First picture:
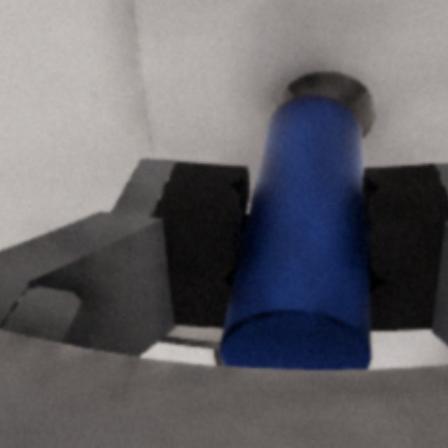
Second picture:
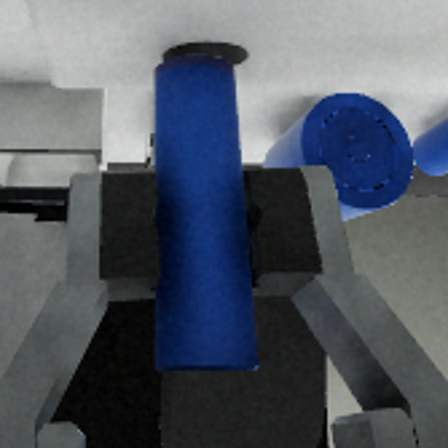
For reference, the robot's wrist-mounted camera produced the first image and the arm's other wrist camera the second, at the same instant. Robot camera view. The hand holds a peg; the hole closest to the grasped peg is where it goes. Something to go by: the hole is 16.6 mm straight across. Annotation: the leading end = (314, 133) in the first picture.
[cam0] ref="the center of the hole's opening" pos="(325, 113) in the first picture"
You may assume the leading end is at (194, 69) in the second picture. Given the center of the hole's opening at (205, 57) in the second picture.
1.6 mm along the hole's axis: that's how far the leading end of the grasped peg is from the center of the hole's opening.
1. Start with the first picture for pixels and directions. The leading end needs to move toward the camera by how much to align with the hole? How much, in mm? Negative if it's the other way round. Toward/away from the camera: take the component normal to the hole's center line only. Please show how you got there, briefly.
The first picture: leading end at (314, 133), hole at (325, 113)
The second picture: leading end at (194, 69), hole at (205, 57)
Let g be the gap along the axis, d the offset away from the first picture's camera, and s the offset to the right in the first picture
s ≈ -1.8 mm
In the first picture it looks 3.6 mm out along the axis: 0.56 g + 0.83 d + 0.01 s = 3.6
In the second picture it looks 2.4 mm out along the axis: 0.95 g + 0.32 d + 0.05 s = 2.4
Solving: g = 1.5 mm, d = 3.4 mm
Answer: 3.4

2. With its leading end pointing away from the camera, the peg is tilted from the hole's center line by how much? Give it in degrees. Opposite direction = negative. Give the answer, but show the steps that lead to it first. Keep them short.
Leading end at (314, 133)
30 mm back along its center line: (305, 245)
If it were straight, that would be at (305, 259)
The difference has a component of 13.4 px toward the camera
At about 4.91 px/mm, that's 13.4 / 4.91 = 2.7 mm
Its back end leans asin(2.7 / 30) = 5° that way, so its leading end points away from the camera
Answer: 5

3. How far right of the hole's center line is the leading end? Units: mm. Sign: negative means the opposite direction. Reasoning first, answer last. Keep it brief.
Leading end at (314, 133), hole at (325, 113)
Gap along the axis ≈ 1.6 mm
Pushed straight in, it lands at (314, 128)
Its miss has a component of 10.4 px left
Scale that way ≈ 5.86 px/mm
Offset = 10.4 / 5.86 = 1.8 mm
Answer: -1.8
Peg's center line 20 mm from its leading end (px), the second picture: (198, 172)
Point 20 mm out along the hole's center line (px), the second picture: (209, 162)
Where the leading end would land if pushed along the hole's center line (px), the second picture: (193, 62)
